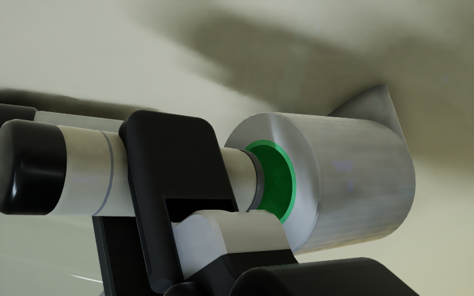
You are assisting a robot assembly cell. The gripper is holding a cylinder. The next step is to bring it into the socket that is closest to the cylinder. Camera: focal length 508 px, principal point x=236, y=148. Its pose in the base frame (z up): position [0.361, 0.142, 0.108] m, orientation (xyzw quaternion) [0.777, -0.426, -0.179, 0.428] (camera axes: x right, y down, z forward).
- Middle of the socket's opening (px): x=262, y=185
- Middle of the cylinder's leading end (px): x=241, y=184
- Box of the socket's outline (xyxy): [236, 145, 292, 225]
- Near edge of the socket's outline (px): x=292, y=183
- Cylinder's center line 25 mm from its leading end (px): x=160, y=177
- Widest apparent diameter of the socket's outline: 81 px
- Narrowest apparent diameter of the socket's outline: 56 px
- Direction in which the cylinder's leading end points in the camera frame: [0.76, 0.10, 0.65]
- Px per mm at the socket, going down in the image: 3.7
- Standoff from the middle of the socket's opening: 6 mm
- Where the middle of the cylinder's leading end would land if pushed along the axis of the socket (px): x=257, y=183
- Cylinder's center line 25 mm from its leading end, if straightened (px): x=161, y=187
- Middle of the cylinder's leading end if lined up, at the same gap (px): x=246, y=185
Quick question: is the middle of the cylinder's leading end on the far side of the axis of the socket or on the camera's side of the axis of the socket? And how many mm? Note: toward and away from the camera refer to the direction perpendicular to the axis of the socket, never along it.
2 mm to the far side
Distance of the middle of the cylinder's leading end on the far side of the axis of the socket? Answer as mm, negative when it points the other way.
2
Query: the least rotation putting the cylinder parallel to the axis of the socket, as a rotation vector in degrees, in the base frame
[5, -1, 2]
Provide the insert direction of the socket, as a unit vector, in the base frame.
[0.00, -0.95, -0.30]
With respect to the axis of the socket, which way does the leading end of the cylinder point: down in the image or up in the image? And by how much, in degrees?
5.3° down
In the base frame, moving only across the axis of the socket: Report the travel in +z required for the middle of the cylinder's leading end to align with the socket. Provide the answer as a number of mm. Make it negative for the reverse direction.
1
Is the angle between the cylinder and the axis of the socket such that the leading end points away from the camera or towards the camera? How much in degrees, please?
0.4° towards
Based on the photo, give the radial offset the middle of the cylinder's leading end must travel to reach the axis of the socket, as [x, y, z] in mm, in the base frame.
[1.4, -0.4, 1.2]
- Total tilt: 5.3°
